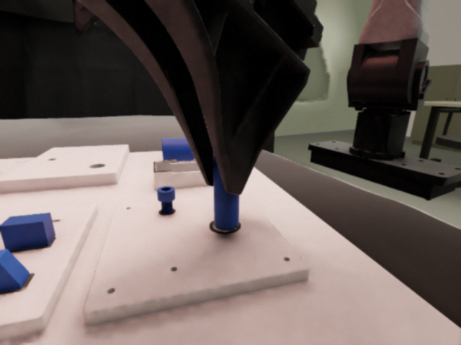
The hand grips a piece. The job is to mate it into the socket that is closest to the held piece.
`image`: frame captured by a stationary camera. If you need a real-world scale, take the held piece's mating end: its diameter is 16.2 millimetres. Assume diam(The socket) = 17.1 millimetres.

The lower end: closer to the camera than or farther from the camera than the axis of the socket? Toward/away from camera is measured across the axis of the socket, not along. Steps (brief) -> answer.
Lower end at [226, 224], socket at [225, 225]
Gap along the axis ≈ 4.9 mm
Pushed straight in, it lands at [226, 231]
Its miss has a component of 5.9 px closer to the camera
Scale that way ≈ 0.76 px/mm
Offset = 5.9 / 0.76 = 7.8 mm
Answer: closer

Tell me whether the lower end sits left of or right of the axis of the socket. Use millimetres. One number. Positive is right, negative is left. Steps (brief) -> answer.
Lower end at [226, 224], socket at [225, 225]
Gap along the axis ≈ 4.9 mm
Pushed straight in, it lands at [226, 231]
Its miss has a component of 1.4 px right
Scale that way ≈ 1.48 px/mm
Offset = 1.4 / 1.48 = 0.9 mm
Answer: 0.9

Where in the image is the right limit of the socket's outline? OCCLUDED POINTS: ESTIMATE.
[237, 225]

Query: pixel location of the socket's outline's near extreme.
[225, 232]

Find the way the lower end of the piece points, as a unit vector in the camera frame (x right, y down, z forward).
[0.00, 0.96, 0.29]

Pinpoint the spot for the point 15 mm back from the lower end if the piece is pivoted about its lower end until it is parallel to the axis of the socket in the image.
[226, 203]
